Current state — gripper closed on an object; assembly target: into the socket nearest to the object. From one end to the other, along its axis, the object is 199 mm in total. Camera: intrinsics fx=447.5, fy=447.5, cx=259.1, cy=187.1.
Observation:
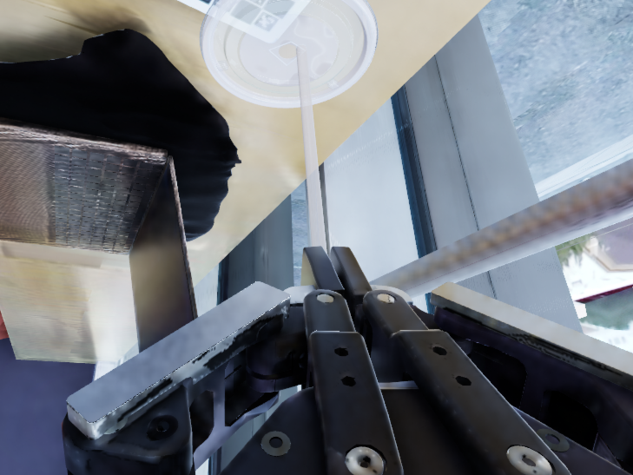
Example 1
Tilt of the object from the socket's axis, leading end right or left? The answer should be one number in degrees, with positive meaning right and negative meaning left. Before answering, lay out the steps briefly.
Leading end at (301, 48)
50 mm back along its center line: (307, 114)
If it were straight, that would be at (305, 120)
The difference has a component of 1.7 px right
At about 2.01 px/mm, that's 1.7 / 2.01 = 0.8 mm
Its tail end leans asin(0.8 / 50) = 1° that way, so its leading end points left
Answer: -1
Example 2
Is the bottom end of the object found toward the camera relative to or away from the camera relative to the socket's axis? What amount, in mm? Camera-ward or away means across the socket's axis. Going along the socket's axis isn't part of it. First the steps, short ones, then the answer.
Leading end at (301, 48), socket at (286, 53)
Gap along the axis ≈ 3.6 mm
Pushed straight in, it lands at (300, 43)
Its miss has a component of 8.8 px toward the camera
Scale that way ≈ 1.32 px/mm
Offset = 8.8 / 1.32 = 6.7 mm
Answer: toward, 6.7 mm
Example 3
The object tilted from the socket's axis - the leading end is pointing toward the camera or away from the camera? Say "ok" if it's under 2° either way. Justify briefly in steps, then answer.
If it were straight, the object would be seen about 44° from end-on
It's seen about 39° from end-on
Its tail end leans 44 - 39 = 5° toward the camera, so its leading end points away from the camera
Answer: away
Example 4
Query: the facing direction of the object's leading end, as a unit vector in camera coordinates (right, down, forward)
[-0.01, -0.83, 0.56]
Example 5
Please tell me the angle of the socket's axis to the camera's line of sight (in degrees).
44°
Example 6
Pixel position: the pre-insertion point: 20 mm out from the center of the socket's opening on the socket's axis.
(287, 80)
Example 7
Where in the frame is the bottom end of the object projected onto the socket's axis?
(286, 58)
